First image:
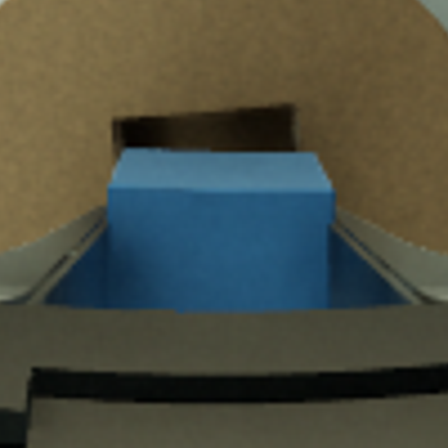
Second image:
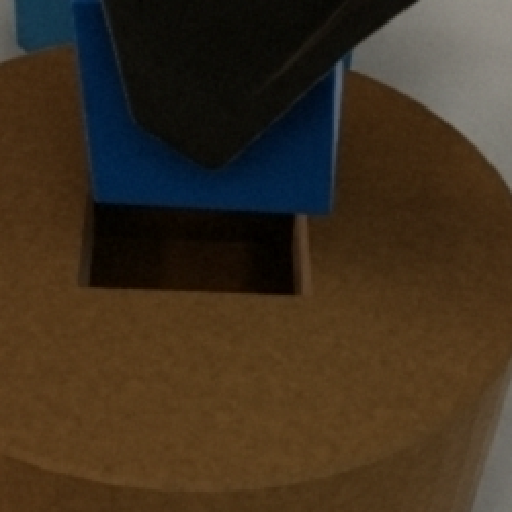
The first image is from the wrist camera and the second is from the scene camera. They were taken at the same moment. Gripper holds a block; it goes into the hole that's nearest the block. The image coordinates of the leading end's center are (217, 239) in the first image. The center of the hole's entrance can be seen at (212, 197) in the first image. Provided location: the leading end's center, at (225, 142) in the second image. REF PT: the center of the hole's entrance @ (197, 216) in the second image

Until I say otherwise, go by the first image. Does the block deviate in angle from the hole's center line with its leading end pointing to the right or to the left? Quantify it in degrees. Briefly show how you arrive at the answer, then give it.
Leading end at (217, 239)
20 mm back along its center line: (218, 275)
If it were straight, that would be at (218, 285)
The difference has a component of 0.1 px to the left
At about 7.4 px/mm, that's 0.1 / 7.4 = 0.0 mm
Its tail end leans asin(0.0 / 20) = 0° that way
Final answer: 0°
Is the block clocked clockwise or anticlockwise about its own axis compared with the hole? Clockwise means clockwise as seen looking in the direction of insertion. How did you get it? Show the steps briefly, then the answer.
Across its leading end, its midline runs from (121, 235) to (312, 239)
Matched to the hole, that would run from (121, 245) to (312, 229)
So it's rolled about 7° clockwise
Final answer: clockwise
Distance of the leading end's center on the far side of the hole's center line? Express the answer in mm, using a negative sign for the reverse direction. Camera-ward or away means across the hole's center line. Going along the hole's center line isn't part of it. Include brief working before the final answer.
The first image: leading end at (217, 239), hole at (212, 197)
The second image: leading end at (225, 142), hole at (197, 216)
Let g be the gap along the axis, d the offset away from the first image's camera, and s the offset to the right in the first image
s ≈ 0.5 mm
In the first image it looks 6.9 mm out along the axis: 0.31 g + 0.95 d = 6.9
In the second image it looks 10.1 mm out along the axis: 0.77 g - 0.03 d + 0.63 s = 10.1
Solving: g = 12.8 mm, d = 3.1 mm
Final answer: 3.1
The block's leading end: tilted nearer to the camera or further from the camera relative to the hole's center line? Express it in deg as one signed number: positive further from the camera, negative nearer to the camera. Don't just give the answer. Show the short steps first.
If it were straight, the block would be seen about 20° from end-on
It's seen about 15° from end-on
Its tail end leans 20 - 15 = 5° nearer to the camera, so its leading end points further from the camera
Final answer: 5
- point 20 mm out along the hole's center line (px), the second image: (203, 96)
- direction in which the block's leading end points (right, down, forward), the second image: [-0.04, 0.73, 0.68]
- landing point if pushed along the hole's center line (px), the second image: (220, 216)
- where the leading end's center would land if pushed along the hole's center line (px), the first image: (216, 214)
